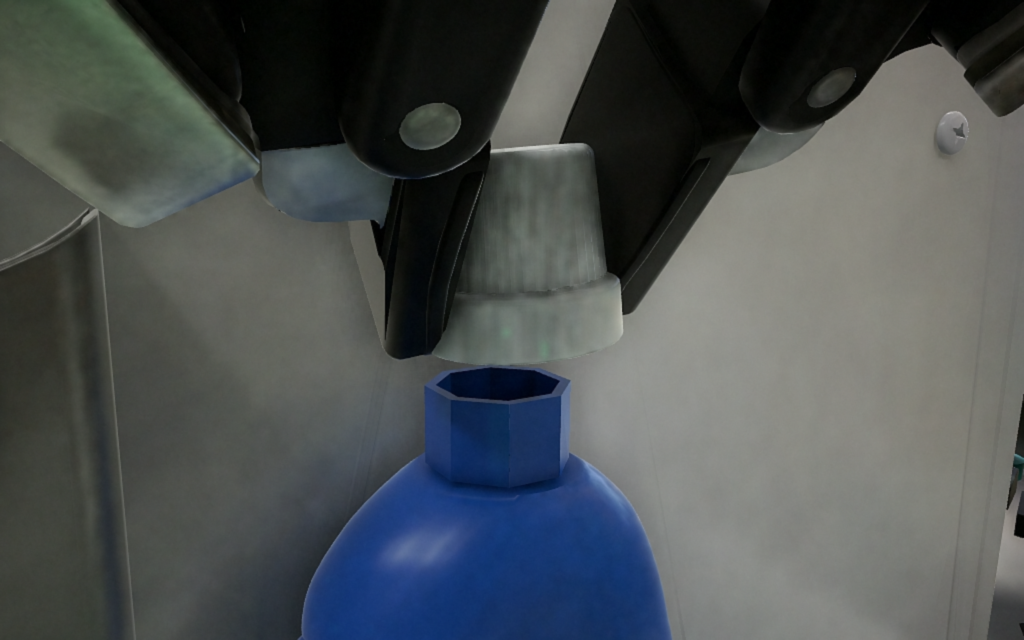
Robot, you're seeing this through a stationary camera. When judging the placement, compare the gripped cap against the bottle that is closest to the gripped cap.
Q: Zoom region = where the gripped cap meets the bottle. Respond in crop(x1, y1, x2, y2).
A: crop(360, 50, 780, 470)
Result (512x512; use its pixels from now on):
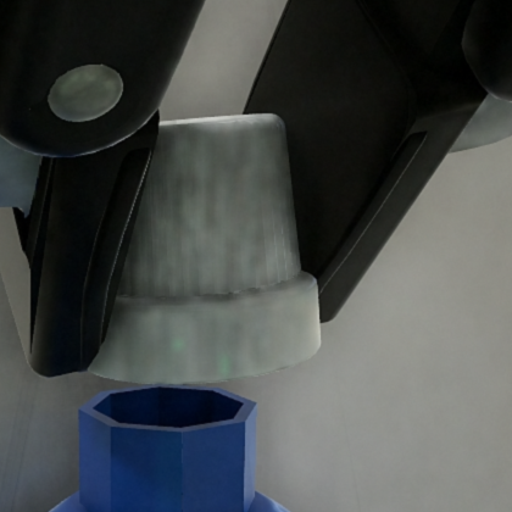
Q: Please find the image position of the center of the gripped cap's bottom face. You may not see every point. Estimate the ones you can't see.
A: (199, 352)
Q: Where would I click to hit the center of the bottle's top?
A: (169, 405)
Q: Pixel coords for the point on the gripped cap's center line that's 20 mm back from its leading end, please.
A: (182, 158)
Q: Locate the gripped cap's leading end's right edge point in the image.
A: (320, 342)
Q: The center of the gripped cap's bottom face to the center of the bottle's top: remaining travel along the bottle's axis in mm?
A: 7.4 mm
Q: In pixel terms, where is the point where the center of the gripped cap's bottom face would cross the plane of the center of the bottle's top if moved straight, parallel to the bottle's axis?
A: (198, 420)
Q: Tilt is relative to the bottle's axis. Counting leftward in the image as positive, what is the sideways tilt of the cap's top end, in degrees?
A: 5°
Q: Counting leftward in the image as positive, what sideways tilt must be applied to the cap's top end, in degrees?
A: -5°
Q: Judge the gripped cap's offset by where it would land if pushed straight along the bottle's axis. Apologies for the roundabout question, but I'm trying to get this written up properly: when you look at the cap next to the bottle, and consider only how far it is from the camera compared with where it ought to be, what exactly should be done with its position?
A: Move it farther from the camera
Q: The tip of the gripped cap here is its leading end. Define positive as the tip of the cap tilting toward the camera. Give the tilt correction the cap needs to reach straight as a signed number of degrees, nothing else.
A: 3
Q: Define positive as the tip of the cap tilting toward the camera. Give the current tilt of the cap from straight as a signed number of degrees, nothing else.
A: -3
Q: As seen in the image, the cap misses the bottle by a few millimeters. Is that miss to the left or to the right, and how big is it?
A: To the right, 3.1 mm
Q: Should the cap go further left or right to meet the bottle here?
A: left
